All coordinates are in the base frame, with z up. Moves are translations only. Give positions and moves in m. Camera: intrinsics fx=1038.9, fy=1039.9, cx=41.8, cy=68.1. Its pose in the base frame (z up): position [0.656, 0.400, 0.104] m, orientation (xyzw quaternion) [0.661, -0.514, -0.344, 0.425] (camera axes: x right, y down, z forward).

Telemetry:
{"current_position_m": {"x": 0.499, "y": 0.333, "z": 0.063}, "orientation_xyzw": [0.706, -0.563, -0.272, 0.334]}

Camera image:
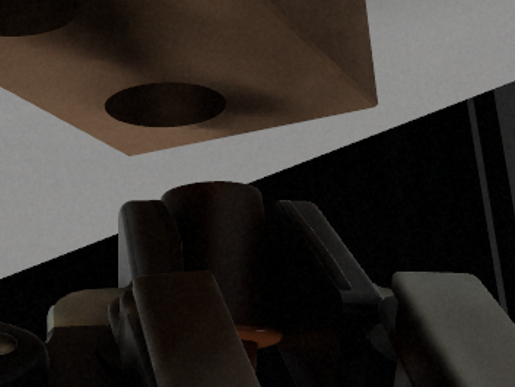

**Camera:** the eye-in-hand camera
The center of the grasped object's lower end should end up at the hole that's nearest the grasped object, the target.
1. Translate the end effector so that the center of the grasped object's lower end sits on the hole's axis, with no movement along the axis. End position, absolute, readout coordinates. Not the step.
{"x": 0.498, "y": 0.340, "z": 0.063}
